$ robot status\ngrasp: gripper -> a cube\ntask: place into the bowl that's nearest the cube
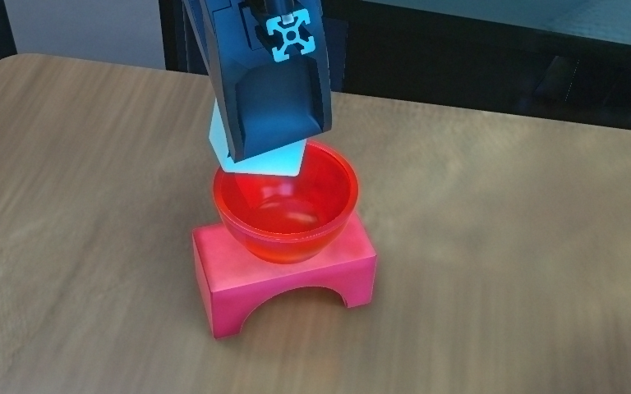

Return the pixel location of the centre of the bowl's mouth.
(285, 184)

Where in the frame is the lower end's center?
(252, 158)

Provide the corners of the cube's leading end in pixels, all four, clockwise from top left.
(207, 139), (279, 144), (298, 177), (222, 172)

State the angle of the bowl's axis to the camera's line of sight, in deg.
45°

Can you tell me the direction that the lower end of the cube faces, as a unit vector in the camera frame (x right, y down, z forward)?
[-0.21, 0.88, 0.43]

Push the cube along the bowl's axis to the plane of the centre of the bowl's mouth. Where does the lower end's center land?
(252, 189)

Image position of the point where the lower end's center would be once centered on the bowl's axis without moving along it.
(286, 153)

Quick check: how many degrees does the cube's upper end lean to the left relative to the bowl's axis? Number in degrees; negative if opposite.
-11

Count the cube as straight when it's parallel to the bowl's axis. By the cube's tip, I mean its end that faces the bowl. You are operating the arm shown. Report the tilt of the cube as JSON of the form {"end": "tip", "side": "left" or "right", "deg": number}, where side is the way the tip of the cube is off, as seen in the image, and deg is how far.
{"end": "tip", "side": "left", "deg": 11}

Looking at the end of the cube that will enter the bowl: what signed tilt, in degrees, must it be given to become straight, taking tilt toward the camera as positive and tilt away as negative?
-19°

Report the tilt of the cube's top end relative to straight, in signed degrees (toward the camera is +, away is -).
-19°

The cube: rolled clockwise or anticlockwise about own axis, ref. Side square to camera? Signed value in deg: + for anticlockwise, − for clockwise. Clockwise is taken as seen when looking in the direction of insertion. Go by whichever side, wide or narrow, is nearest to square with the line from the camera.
18

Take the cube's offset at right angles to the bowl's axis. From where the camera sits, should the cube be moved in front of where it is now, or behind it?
behind
